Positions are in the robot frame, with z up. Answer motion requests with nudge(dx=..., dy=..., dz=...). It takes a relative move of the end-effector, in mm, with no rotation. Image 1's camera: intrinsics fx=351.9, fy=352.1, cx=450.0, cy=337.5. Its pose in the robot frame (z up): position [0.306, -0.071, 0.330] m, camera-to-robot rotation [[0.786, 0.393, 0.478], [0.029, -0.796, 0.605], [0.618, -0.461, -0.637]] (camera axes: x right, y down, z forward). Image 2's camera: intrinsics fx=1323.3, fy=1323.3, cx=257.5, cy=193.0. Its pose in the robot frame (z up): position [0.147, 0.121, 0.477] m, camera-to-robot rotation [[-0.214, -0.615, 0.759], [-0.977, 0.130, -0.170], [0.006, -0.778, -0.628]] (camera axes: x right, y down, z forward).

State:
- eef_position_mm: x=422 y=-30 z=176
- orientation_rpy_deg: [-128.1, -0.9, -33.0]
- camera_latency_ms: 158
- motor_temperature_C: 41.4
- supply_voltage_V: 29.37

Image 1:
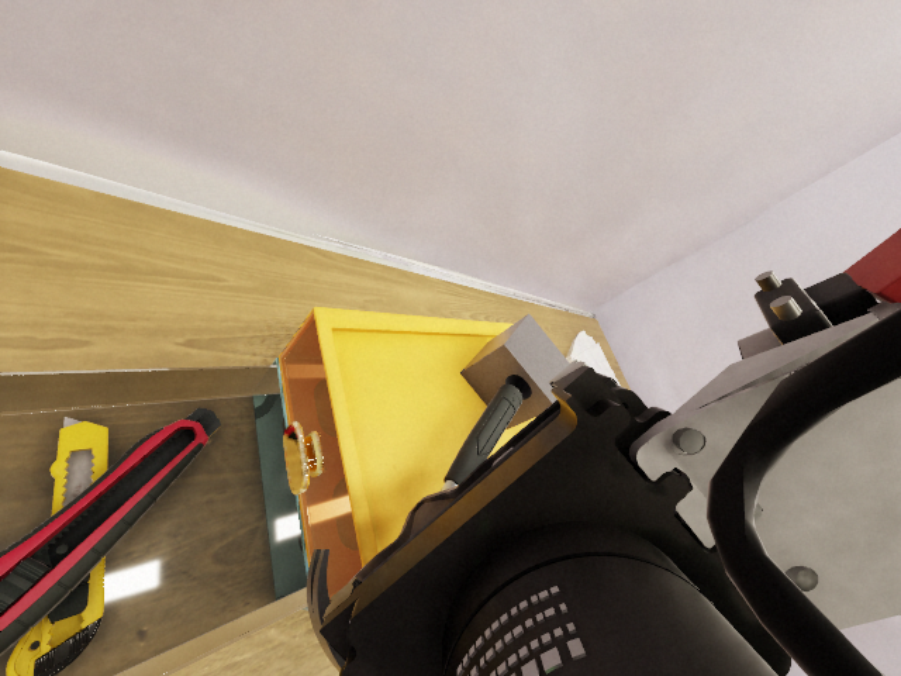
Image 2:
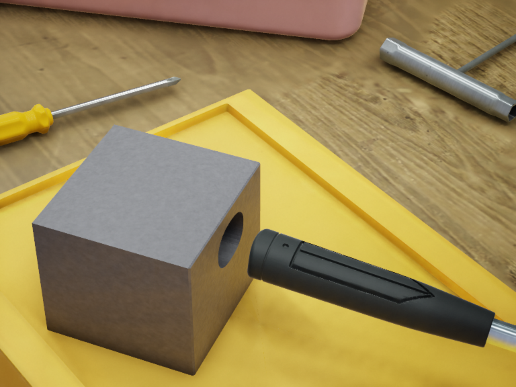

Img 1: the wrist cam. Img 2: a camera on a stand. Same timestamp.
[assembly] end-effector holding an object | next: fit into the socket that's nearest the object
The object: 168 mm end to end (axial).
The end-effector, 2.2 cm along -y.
nudge(dx=0, dy=-22, dz=0)

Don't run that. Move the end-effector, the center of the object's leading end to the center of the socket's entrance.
nudge(dx=6, dy=6, dz=1)
